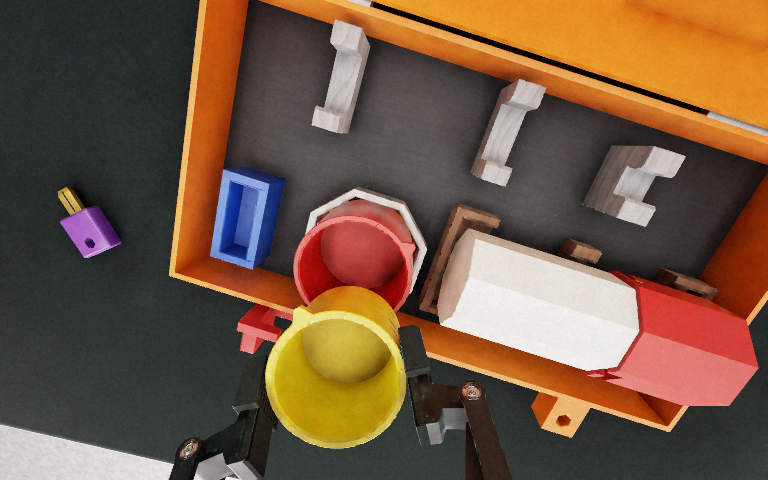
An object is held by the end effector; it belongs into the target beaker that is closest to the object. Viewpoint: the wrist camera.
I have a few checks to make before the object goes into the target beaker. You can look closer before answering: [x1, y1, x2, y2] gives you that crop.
[160, 130, 510, 480]
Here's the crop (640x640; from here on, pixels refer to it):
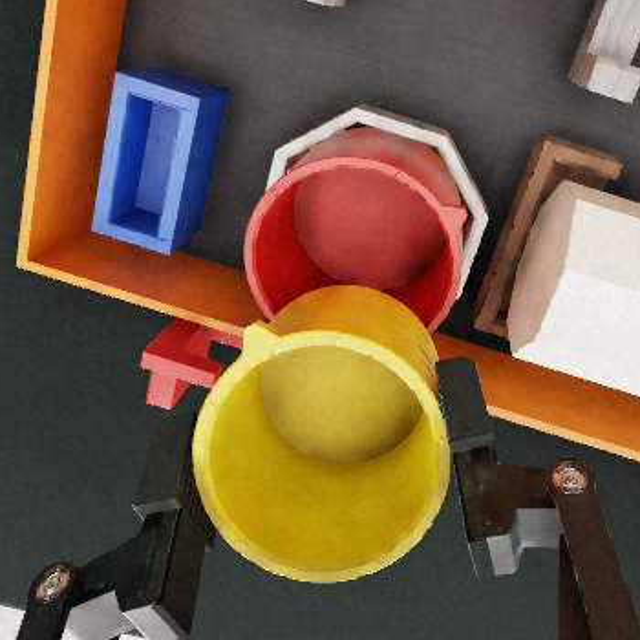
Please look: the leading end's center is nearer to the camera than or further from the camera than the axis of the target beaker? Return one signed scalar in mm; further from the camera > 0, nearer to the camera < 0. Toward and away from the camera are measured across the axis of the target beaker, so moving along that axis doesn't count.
26.7
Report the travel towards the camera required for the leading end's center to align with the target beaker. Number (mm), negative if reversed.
26.7
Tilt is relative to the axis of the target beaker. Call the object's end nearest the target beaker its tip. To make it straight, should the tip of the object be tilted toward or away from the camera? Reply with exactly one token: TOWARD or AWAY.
TOWARD
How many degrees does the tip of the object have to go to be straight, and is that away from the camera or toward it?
14°, toward the camera
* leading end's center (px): (346, 377)
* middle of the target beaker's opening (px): (351, 264)
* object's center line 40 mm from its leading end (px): (323, 451)
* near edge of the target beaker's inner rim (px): (384, 172)
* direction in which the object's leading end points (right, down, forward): [0.00, -0.06, 1.00]
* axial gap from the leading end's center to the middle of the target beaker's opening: 7.4 mm
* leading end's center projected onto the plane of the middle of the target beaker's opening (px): (351, 361)
